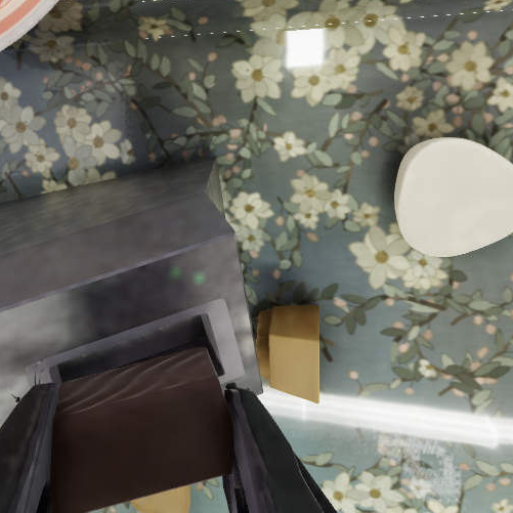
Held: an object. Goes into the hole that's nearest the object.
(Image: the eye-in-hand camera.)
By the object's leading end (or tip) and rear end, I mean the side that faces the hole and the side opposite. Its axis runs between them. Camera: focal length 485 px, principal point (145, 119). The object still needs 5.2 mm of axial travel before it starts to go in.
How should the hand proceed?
Tilt the object's rear end 6 degrees right and 29 degrees to the far side, pivoting on its leading end. Shift the object 0.16 cm to the near side. Then slide it straight in.

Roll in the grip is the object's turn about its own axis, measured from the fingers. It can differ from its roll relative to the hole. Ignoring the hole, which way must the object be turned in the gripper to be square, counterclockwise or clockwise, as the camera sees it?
It must be turned clockwise in the gripper.

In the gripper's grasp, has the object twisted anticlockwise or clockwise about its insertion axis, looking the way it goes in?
Anticlockwise
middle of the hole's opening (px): (139, 371)
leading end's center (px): (141, 397)
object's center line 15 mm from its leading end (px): (140, 431)
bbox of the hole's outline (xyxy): [43, 310, 225, 432]
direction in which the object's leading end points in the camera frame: [0.00, 0.16, 0.99]
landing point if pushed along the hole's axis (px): (136, 378)
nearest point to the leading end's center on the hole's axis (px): (144, 390)
